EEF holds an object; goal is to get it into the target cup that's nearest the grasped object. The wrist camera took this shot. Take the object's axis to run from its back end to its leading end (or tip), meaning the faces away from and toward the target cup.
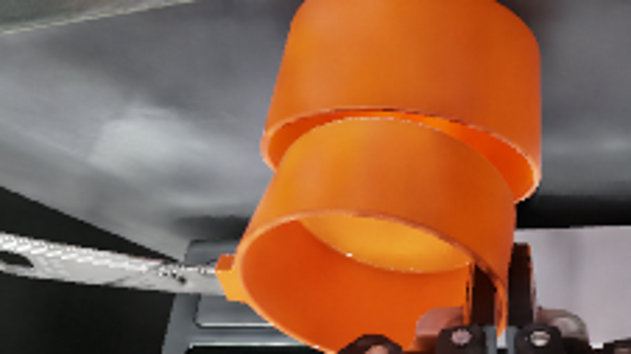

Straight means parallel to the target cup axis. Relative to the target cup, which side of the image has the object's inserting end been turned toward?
Right

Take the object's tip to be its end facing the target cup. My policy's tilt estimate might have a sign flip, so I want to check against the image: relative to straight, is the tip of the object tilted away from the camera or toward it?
The tip is tilted away from the camera.

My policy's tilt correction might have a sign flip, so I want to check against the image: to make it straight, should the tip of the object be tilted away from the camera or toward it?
The tip should be tilted toward the camera.

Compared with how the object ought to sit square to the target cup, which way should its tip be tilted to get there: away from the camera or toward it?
Toward it

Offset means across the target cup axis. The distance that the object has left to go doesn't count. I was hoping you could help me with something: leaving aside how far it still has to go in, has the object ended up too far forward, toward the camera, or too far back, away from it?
forward
